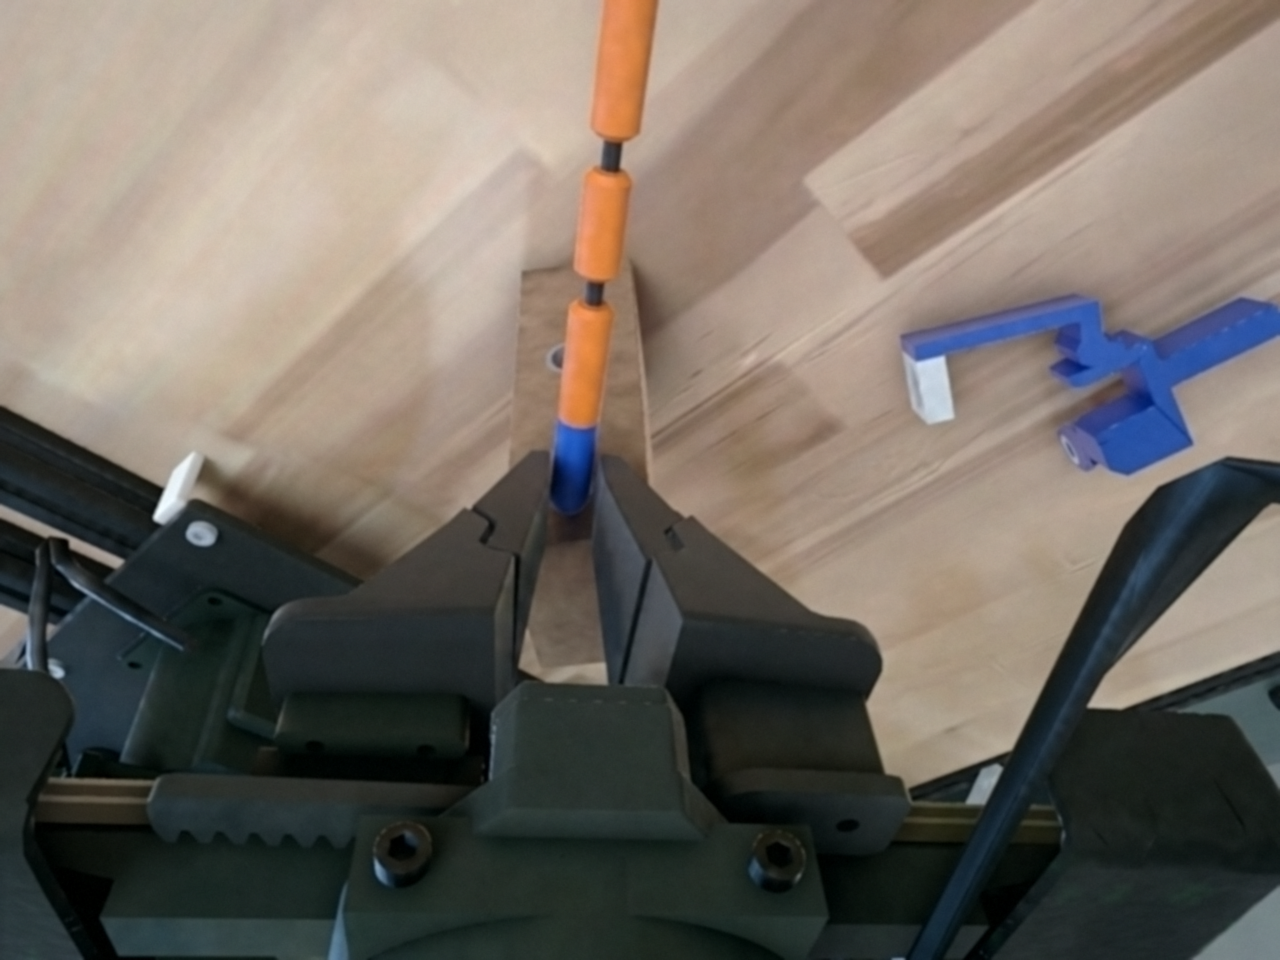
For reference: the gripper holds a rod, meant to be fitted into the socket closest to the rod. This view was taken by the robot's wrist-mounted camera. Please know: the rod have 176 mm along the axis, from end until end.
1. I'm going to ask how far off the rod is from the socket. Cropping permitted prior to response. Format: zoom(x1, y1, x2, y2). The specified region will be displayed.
zoom(460, 360, 650, 550)
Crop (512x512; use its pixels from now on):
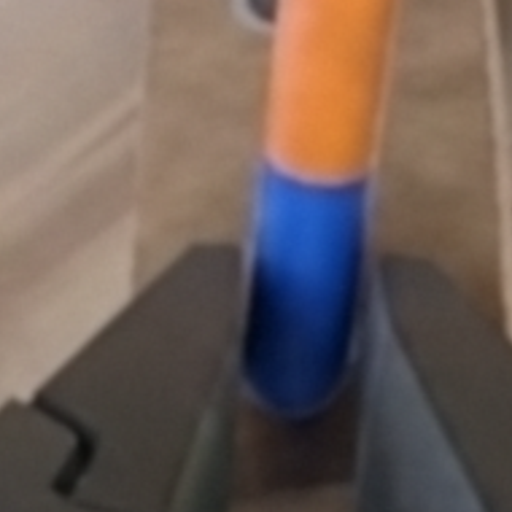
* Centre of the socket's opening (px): (297,348)
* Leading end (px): (289,404)
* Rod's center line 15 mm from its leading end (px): (308,250)
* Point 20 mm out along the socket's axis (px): (256,166)
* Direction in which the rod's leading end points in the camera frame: [-0.14, 0.78, 0.61]
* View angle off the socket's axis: 44 degrees
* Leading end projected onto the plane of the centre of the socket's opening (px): (291,414)
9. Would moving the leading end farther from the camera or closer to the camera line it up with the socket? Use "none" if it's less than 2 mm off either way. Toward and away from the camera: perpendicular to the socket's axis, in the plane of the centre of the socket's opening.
Farther
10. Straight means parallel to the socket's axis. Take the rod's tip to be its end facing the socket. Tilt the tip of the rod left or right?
Right
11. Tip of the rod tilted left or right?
Left
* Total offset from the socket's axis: 7.0 mm
